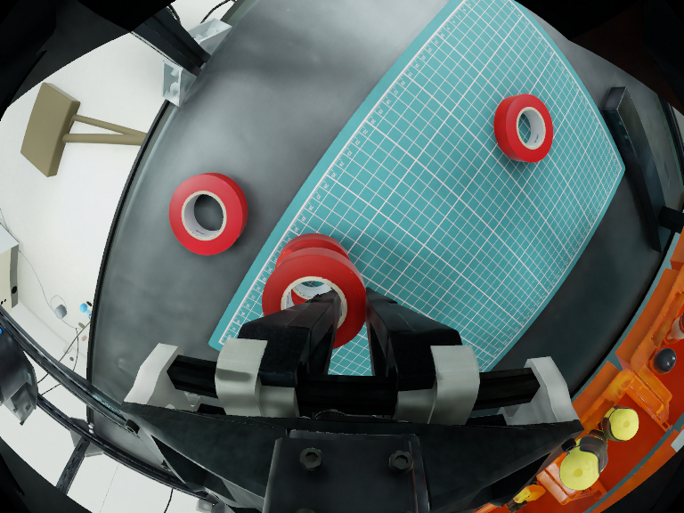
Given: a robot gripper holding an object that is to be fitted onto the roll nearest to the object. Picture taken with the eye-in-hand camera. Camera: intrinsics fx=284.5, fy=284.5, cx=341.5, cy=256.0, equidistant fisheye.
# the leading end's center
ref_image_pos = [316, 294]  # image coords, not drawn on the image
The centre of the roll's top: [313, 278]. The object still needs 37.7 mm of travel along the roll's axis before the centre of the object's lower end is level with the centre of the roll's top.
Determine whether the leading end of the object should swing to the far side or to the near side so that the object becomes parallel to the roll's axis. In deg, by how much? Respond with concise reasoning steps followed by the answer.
Leading end at [316, 294]
10 mm back along its center line: [315, 301]
If it were straight, that would be at [317, 302]
The difference has a component of 1.5 px to the near side
At about 1.49 px/mm, that's 1.5 / 1.49 = 1.0 mm
Its rear end leans asin(1.0 / 10) = 6° that way, so its leading end points to the far side
So: 6 degrees to the near side

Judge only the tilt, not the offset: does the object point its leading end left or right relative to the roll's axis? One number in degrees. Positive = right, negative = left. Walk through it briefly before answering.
Leading end at [316, 294]
10 mm back along its center line: [315, 301]
If it were straight, that would be at [317, 302]
The difference has a component of 1.9 px left
At about 1.72 px/mm, that's 1.9 / 1.72 = 1.1 mm
Its rear end leans asin(1.1 / 10) = 6° that way, so its leading end points right
So: 6

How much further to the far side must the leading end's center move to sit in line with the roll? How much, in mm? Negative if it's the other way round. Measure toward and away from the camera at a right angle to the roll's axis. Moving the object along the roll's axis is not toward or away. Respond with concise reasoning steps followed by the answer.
Leading end at [316, 294], roll at [313, 278]
Gap along the axis ≈ 37.7 mm
Pushed straight on, it lands at [315, 270]
Its miss has a component of 8.0 px to the near side
Scale that way ≈ 1.24 px/mm
Offset = 8.0 / 1.24 = 6.5 mm
So: 6.5
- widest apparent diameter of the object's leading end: 96 px
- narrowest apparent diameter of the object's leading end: 89 px
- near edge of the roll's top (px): [311, 239]
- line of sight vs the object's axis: 23 degrees
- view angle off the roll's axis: 25 degrees
